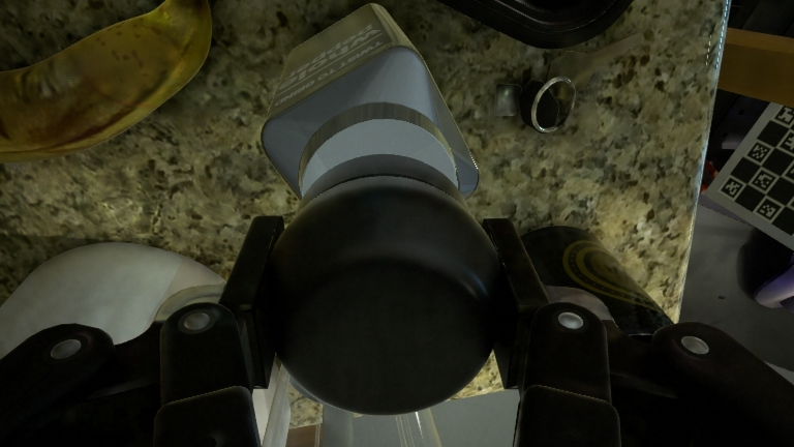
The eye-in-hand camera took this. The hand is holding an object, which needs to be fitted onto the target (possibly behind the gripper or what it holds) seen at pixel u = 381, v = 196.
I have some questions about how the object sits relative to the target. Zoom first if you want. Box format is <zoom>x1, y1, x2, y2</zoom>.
<zoom>230, 60, 610, 440</zoom>
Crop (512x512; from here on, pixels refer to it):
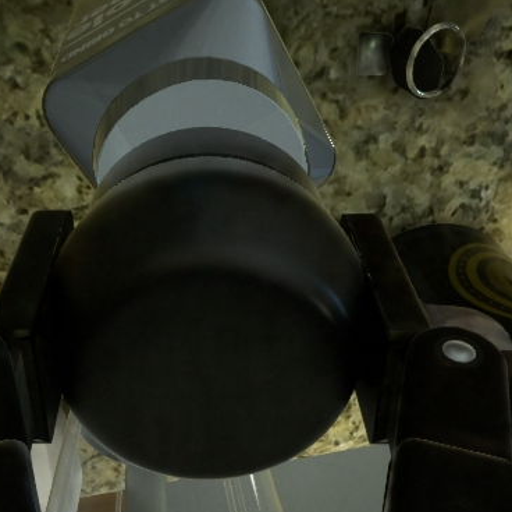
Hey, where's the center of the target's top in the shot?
[204, 184]
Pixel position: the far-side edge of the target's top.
[221, 275]
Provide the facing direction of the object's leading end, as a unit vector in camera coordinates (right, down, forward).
[-0.04, -0.48, 0.88]
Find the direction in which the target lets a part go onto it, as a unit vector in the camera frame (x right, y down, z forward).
[-0.11, -0.47, 0.88]
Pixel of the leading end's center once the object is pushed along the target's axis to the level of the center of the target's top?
[205, 231]
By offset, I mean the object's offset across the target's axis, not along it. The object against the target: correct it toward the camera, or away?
toward the camera
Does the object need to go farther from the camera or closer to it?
Closer to the camera, by 10.2 mm.
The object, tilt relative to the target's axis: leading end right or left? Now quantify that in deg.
right, 4°
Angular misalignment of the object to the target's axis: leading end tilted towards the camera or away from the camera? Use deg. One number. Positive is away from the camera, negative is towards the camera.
0
